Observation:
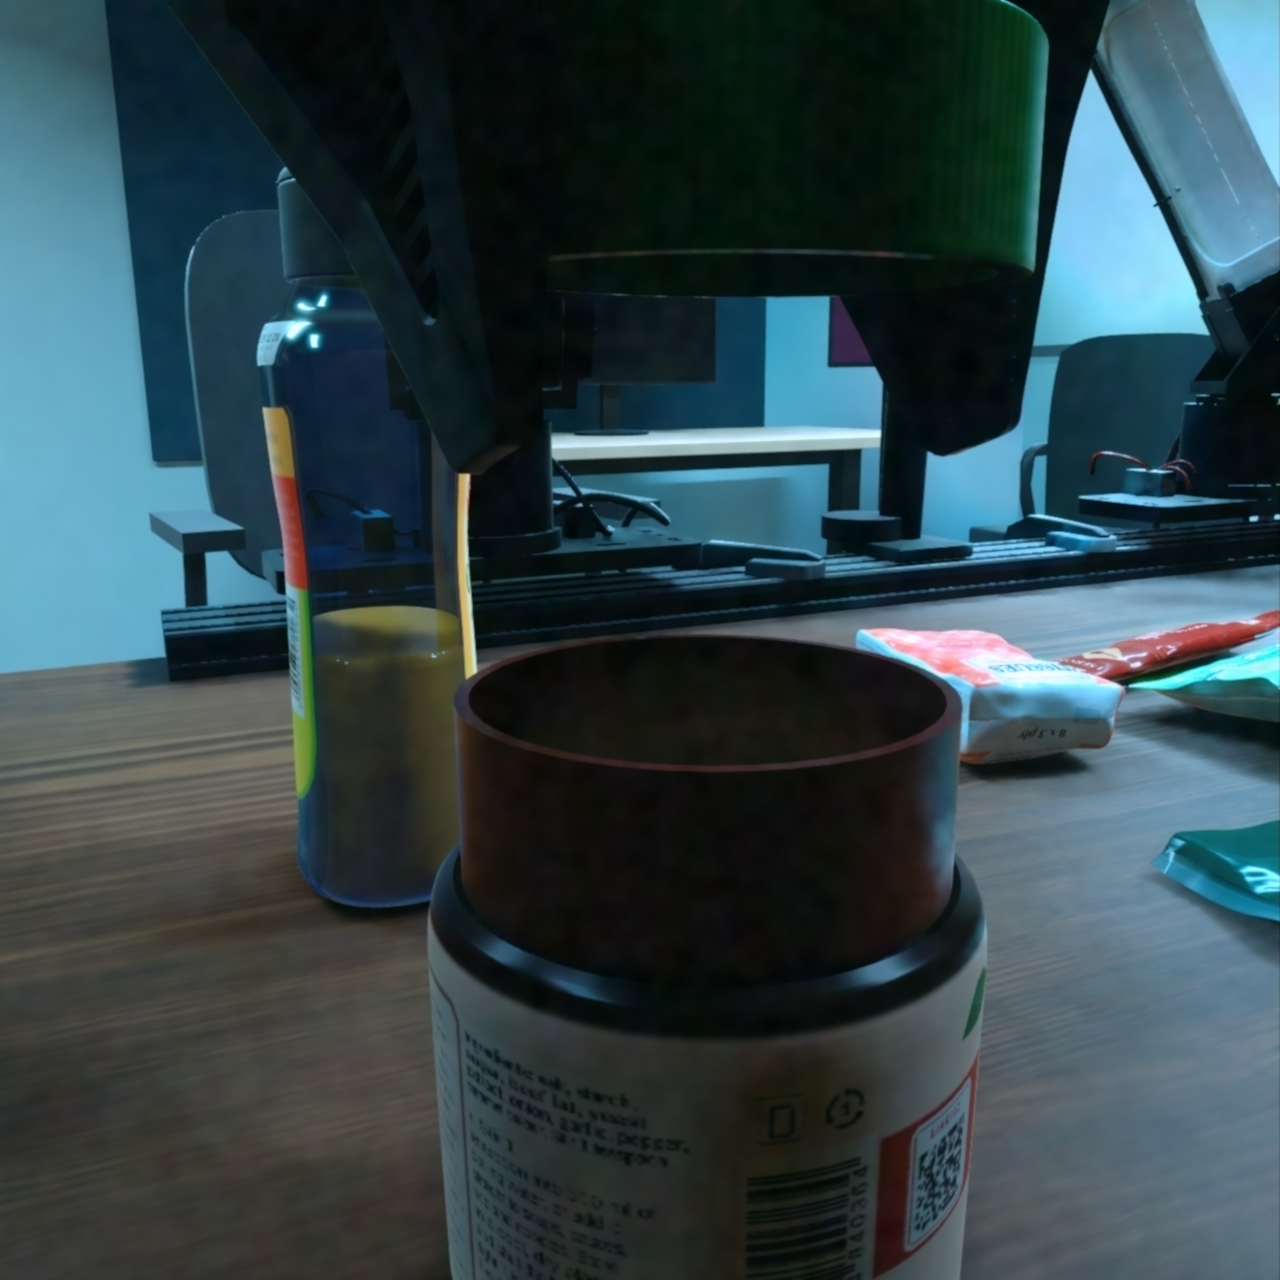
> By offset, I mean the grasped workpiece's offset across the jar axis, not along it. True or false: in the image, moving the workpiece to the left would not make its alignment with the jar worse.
True

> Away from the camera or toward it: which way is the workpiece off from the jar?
away

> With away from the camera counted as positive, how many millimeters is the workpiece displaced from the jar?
15.3 mm

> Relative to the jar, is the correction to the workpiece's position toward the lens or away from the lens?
Toward the lens
